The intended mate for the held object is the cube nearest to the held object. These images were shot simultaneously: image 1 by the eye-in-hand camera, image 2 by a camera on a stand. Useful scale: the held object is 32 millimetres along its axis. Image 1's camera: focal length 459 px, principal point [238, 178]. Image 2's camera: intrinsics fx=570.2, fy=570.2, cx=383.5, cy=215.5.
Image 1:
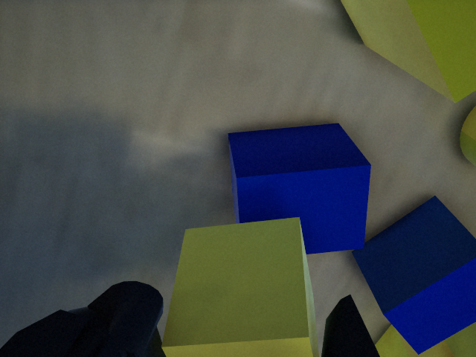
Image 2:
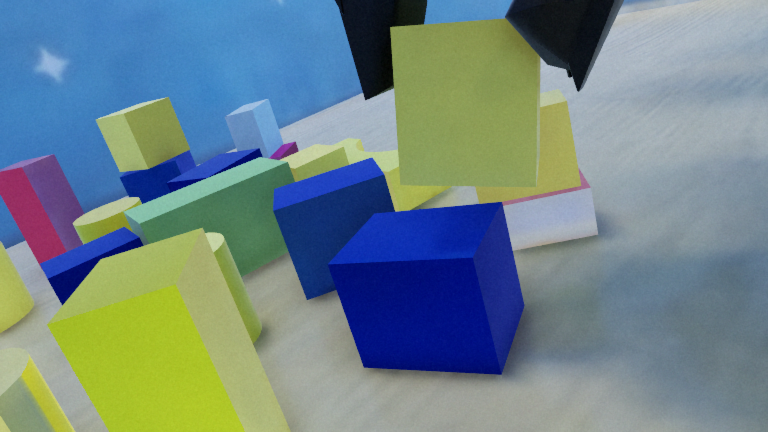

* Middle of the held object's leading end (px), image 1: [252, 263]
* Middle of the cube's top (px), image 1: [303, 215]
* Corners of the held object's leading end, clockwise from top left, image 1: [185, 229], [299, 216], [313, 295], [213, 303]
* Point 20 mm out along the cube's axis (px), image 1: [322, 261]
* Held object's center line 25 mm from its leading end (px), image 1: [247, 353]
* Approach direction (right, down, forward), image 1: [-0.09, -0.47, 0.88]
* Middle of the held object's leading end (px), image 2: [474, 169]
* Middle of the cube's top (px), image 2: [416, 232]
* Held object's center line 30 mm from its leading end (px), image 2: [473, 29]
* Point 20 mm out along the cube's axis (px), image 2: [394, 153]
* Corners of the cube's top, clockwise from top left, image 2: [374, 213], [502, 201], [473, 257], [326, 264]
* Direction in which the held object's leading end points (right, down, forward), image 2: [0.06, 0.95, 0.30]
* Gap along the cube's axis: 12.0 mm
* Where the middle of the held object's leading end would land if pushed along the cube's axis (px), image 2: [485, 217]
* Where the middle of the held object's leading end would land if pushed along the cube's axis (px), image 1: [247, 236]

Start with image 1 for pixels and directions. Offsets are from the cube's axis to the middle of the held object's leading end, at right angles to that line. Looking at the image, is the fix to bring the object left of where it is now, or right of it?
The fix is to bring it right.

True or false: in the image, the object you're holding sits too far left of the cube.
True

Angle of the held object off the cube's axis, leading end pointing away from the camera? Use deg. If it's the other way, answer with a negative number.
-6.6

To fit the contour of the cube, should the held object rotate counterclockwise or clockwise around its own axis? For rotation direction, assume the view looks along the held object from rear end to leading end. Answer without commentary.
Clockwise

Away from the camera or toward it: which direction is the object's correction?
Toward the camera.

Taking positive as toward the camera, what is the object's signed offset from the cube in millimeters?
-1.6 mm

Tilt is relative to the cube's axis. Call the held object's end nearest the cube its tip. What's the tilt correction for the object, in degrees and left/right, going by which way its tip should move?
11.0° left

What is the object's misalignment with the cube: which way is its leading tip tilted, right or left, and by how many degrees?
Right, 11.0 degrees

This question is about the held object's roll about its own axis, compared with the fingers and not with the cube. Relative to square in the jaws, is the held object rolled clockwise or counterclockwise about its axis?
Counterclockwise

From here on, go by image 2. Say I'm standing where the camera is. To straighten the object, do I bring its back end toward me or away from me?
Toward

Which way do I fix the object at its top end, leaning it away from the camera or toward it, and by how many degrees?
Toward the camera, 4.3°
